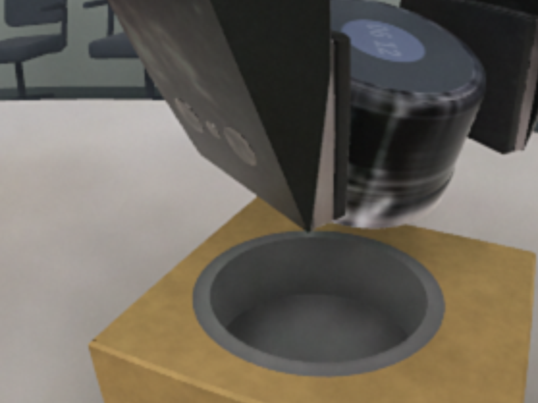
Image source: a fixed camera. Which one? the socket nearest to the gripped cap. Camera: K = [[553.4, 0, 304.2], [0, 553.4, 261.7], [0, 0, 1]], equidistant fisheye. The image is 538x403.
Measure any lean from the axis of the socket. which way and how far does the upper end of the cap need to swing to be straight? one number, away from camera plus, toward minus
+18.3°
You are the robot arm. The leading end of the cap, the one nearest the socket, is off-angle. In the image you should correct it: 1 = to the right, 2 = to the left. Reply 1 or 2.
1
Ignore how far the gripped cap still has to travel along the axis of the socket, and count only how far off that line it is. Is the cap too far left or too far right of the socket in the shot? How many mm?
Right, 3 mm
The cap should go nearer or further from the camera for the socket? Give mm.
Nearer, 11 mm.
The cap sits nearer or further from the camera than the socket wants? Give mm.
Further, 11 mm.
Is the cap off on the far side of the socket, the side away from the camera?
Yes
